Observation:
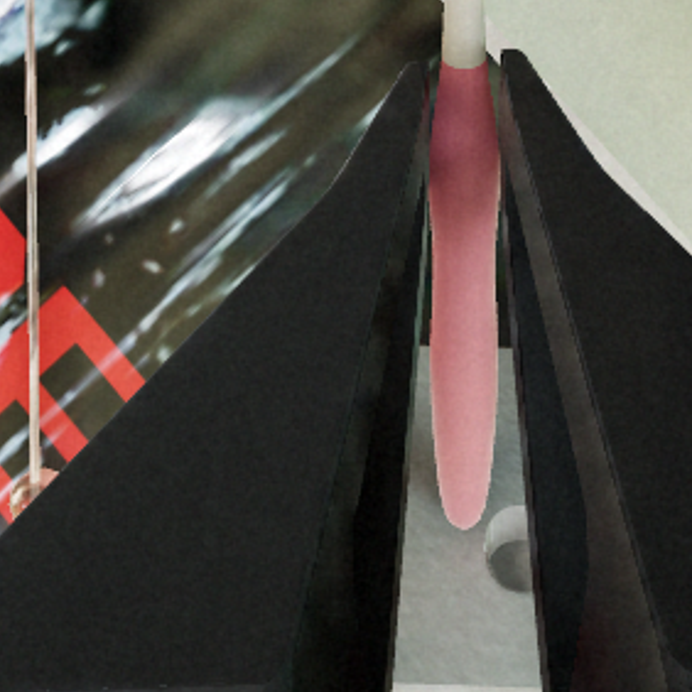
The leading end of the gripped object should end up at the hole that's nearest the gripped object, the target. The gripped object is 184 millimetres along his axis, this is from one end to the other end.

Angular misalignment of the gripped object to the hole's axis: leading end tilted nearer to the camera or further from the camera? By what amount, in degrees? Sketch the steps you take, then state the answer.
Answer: If it were straight, the gripped object would be seen about 27° from end-on
It's seen about 26° from end-on
Its back end leans 27 - 26 = 1° nearer to the camera, so its leading end points further from the camera
Answer: 1° further

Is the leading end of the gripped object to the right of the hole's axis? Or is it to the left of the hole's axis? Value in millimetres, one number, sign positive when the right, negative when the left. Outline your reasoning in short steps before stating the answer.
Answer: Leading end at (464, 521), hole at (521, 547)
Gap along the axis ≈ 2.4 mm
Pushed straight in, it lands at (464, 529)
Its miss has a component of 57.7 px to the left
Scale that way ≈ 5.13 px/mm
Offset = 57.7 / 5.13 = 11.2 mm
Answer: -11.2

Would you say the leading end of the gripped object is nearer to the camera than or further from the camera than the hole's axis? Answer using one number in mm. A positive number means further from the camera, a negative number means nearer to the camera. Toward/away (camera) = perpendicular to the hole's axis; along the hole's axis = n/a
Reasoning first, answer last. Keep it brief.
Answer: Leading end at (464, 521), hole at (521, 547)
Gap along the axis ≈ 2.4 mm
Pushed straight in, it lands at (464, 529)
Its miss has a component of 17.2 px further from the camera
Scale that way ≈ 6.46 px/mm
Offset = 17.2 / 6.46 = 2.7 mm
Answer: 2.7

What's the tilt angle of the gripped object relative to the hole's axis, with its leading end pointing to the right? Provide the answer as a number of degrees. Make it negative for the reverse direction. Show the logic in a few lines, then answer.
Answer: Leading end at (464, 521)
50 mm back along its center line: (463, 346)
If it were straight, that would be at (460, 340)
The difference has a component of 3.0 px to the right
At about 5.8 px/mm, that's 3.0 / 5.8 = 0.5 mm
Its back end leans asin(0.5 / 50) = 1° that way, so its leading end points to the left
Answer: -1

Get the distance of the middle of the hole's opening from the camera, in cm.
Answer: 19.7 cm
